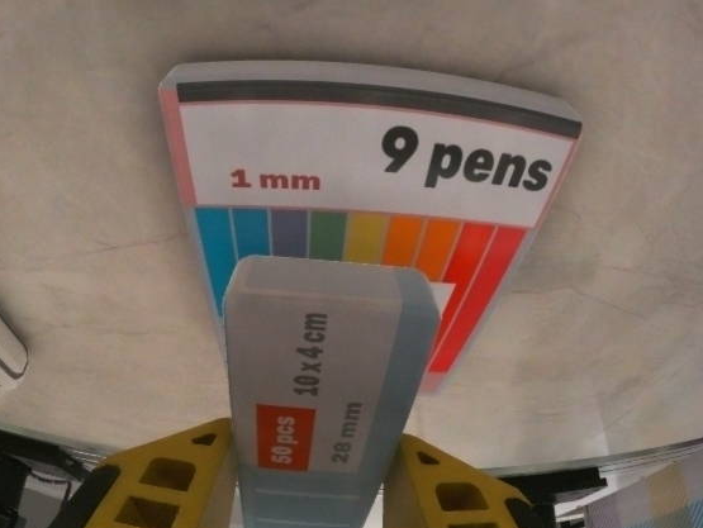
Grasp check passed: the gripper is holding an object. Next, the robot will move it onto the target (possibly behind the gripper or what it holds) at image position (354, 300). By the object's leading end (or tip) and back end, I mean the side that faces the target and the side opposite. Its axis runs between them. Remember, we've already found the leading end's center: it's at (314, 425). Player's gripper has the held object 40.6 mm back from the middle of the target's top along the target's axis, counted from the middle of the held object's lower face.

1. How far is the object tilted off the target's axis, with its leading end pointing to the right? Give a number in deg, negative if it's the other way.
-1
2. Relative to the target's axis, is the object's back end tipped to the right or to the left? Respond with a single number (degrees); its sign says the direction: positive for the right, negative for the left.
+1
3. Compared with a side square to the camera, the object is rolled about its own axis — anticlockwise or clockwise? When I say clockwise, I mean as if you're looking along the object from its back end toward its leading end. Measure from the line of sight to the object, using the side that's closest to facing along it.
Clockwise
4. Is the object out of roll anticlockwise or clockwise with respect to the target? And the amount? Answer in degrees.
Clockwise, 2°
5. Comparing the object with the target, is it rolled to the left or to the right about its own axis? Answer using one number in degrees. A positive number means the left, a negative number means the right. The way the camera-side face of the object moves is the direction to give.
-2
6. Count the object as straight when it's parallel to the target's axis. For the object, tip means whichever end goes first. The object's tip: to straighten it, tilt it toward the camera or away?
Toward, by 17°.
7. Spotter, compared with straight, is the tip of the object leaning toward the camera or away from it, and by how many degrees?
Away from the camera, 17°
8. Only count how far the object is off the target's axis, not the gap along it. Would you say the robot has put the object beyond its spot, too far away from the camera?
Yes
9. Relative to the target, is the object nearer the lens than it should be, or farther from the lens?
Farther
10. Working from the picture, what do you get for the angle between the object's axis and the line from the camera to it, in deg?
52°
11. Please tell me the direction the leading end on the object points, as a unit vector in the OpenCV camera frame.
[0.06, -0.57, 0.82]
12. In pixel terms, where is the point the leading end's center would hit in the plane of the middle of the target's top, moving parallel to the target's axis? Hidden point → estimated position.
(319, 304)
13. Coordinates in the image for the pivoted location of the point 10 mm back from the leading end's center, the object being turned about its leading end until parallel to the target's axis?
(312, 461)
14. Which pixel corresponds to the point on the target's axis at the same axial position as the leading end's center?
(356, 423)
